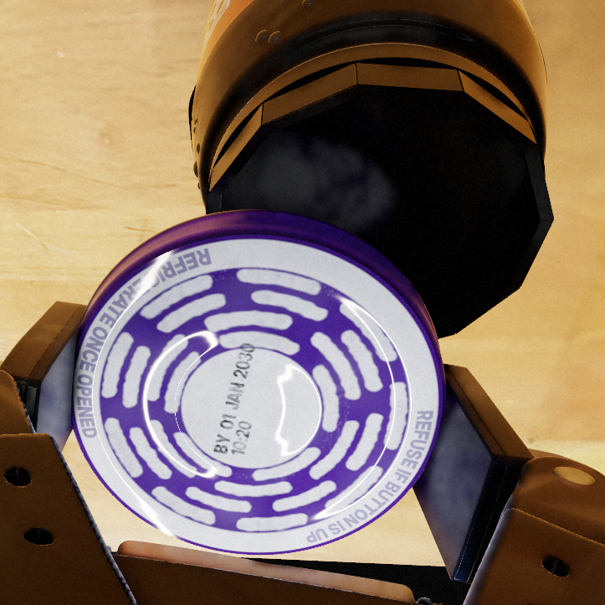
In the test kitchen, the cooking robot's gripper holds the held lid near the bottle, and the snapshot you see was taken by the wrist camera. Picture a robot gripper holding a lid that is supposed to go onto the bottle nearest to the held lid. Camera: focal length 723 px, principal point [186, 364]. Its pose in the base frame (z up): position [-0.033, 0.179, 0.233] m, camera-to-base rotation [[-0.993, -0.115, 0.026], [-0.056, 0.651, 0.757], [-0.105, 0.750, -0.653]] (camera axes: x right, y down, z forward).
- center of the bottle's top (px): [369, 242]
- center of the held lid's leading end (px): [251, 387]
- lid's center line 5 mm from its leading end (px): [251, 401]
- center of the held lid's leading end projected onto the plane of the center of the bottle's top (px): [256, 315]
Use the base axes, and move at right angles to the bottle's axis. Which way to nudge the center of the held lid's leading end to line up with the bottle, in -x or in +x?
-x
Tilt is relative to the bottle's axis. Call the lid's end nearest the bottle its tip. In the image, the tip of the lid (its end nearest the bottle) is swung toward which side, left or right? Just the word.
left
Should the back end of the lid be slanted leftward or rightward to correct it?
It should be slanted leftward.
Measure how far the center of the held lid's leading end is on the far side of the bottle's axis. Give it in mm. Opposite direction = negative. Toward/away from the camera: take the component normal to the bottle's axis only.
+17.6
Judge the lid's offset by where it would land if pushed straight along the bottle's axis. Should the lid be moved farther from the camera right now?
No
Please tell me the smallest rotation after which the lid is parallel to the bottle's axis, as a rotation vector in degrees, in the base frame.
[-21, -2, 0]
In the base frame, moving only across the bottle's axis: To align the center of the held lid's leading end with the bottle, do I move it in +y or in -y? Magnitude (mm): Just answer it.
21.3 mm -y
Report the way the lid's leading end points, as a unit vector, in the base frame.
[-0.03, 0.36, -0.93]
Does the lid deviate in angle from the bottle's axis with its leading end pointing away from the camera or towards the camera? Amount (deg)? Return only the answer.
21 degrees away
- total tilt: 21 degrees
